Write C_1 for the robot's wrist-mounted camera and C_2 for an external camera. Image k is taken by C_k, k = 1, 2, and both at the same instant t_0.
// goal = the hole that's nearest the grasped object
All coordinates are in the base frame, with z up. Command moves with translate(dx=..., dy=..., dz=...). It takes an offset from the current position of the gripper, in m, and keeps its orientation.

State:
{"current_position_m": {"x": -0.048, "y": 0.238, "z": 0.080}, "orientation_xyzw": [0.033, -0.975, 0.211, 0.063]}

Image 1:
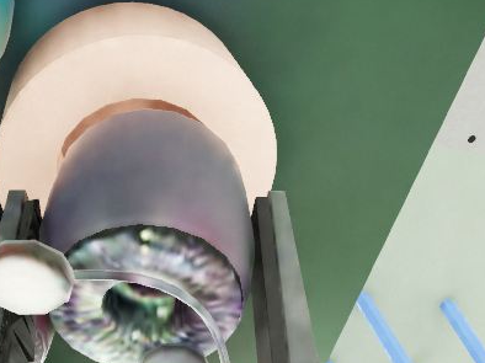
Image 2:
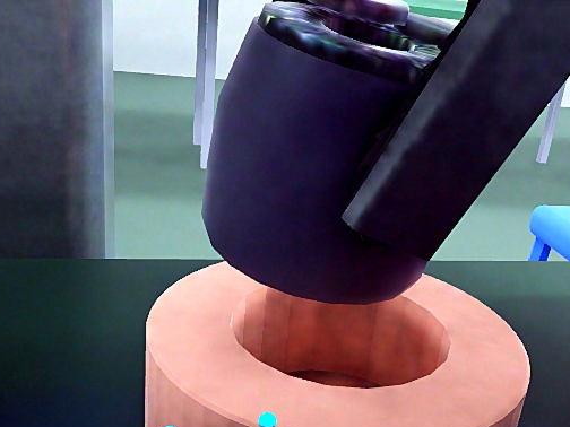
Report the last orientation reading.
[0.033, -0.975, 0.211, 0.063]

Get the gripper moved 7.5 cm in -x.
translate(dx=-0.075, dy=0.000, dz=0.000)
